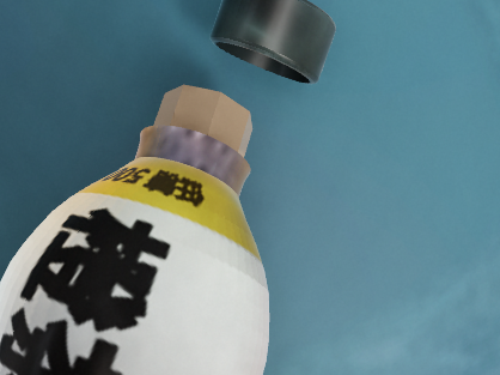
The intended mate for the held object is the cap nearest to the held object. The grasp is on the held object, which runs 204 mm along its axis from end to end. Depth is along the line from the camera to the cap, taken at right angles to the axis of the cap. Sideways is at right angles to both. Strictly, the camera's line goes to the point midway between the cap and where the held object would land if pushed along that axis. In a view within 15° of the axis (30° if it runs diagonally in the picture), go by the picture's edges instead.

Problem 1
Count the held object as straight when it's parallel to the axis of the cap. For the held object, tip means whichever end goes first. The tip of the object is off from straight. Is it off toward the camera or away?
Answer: away
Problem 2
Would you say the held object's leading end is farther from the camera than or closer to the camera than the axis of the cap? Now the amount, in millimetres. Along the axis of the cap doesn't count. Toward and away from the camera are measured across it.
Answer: Can't tell exactly from this view: probably between 2.0 mm closer and 8.0 mm farther. A closer look or another angle would help.
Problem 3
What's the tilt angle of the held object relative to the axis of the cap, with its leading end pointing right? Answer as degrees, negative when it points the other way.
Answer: -3
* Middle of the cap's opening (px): [262, 62]
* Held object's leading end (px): [209, 110]
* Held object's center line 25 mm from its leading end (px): [180, 197]
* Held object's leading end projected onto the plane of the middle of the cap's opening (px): [231, 49]
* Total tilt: 25 degrees
